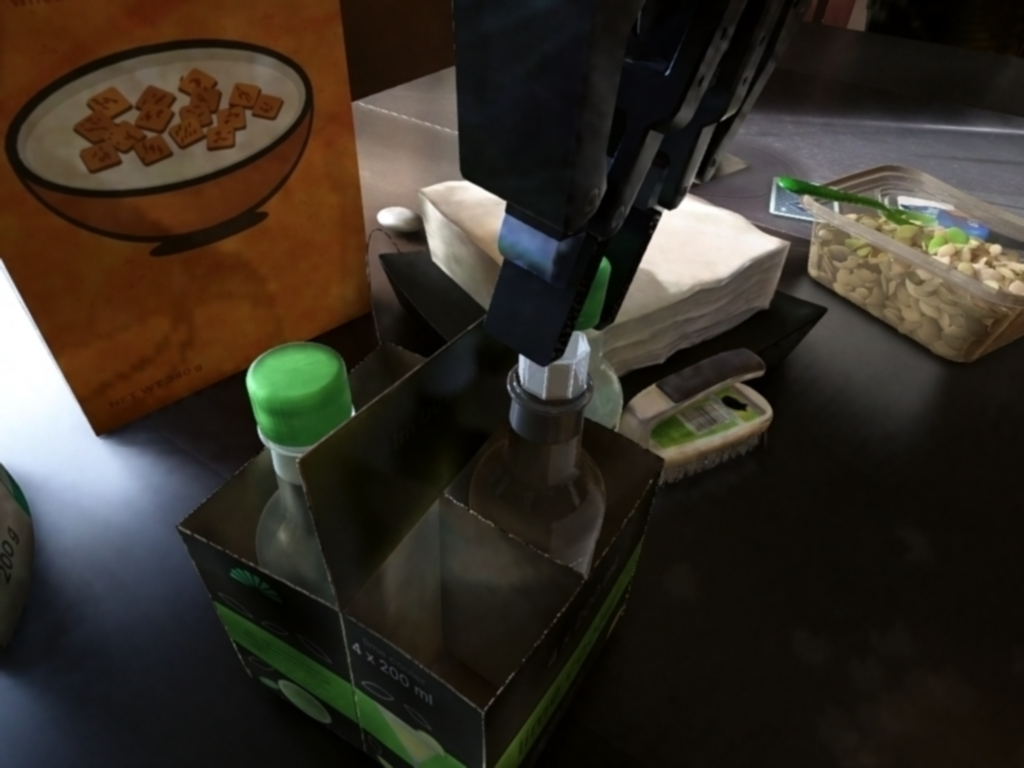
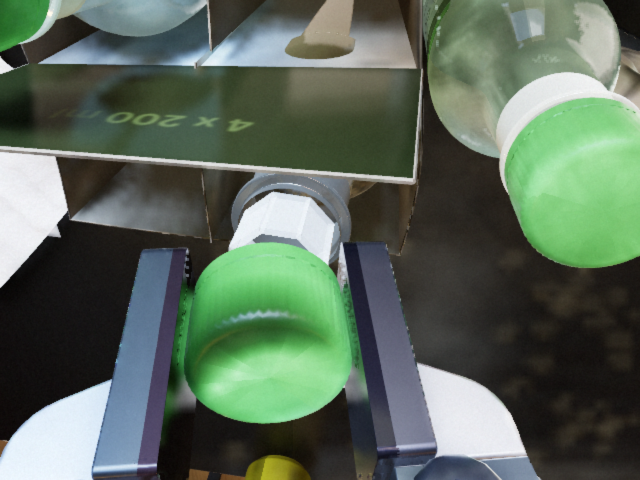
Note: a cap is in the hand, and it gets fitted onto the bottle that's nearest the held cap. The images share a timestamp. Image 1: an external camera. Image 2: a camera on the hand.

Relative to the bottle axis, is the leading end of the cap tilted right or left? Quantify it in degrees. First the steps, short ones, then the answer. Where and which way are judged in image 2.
Leading end at [268, 300]
10 mm back along its center line: [268, 342]
If it were straight, that would be at [255, 342]
The difference has a component of 13.2 px right
At about 6.24 px/mm, that's 13.2 / 6.24 = 2.1 mm
Its rear end leans asin(2.1 / 10) = 12° that way, so its leading end points left
=> Left, 12 degrees

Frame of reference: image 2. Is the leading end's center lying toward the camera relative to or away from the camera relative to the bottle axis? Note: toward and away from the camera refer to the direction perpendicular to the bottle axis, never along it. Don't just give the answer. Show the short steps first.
Image 2: leading end at [268, 300], bottle at [277, 270]
Image 1: leading end at [554, 311], bottle at [555, 342]
Let g be the gap along the axis, d the offset away from image 2's camera, and s the offset to the right in image 2
s ≈ 0.1 mm
In image 2 it looks 5.4 mm out along the axis: 0.65 g + 0.76 d = 5.4
In image 1 it looks 8.8 mm out along the axis: 0.8 g - 0.4 d + 0.45 s = 8.8
Solving: g = 10.2 mm, d = -1.6 mm
=> Toward

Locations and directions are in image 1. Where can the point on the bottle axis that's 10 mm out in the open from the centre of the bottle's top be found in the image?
[557, 314]

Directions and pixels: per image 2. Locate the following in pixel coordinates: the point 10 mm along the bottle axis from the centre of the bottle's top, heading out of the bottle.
[266, 305]

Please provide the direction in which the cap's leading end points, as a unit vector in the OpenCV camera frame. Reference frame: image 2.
[-0.09, -0.58, 0.81]

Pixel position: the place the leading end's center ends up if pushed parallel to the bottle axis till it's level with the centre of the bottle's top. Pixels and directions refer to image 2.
[279, 264]

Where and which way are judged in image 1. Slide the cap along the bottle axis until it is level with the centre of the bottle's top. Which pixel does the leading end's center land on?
[551, 340]

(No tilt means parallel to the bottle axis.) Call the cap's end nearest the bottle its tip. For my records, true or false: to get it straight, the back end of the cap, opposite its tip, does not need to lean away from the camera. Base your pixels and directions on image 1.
True
